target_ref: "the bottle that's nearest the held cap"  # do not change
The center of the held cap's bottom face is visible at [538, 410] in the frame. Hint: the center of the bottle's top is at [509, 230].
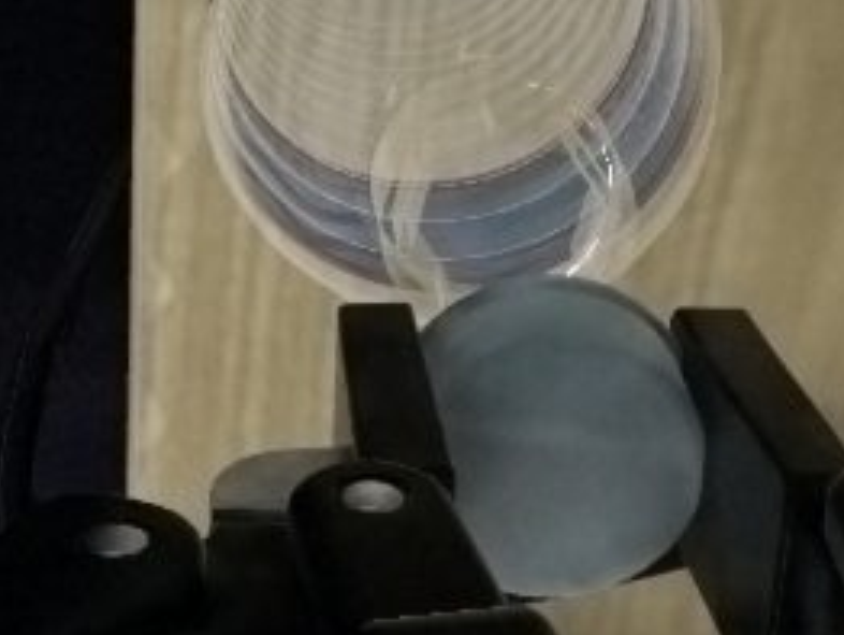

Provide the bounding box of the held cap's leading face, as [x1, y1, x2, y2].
[388, 274, 690, 539]

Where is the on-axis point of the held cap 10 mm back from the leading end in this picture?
[556, 465]

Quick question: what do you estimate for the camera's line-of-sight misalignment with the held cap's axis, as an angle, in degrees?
31

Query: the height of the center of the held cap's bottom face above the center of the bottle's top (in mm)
10.5

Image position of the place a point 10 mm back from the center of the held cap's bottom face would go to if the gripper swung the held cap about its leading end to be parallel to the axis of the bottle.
[554, 465]

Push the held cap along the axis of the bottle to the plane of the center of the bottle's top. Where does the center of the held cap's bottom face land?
[523, 359]

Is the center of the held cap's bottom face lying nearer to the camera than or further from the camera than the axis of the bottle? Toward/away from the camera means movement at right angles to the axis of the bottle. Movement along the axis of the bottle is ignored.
Further

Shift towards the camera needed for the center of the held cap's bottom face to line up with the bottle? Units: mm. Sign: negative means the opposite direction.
14.3
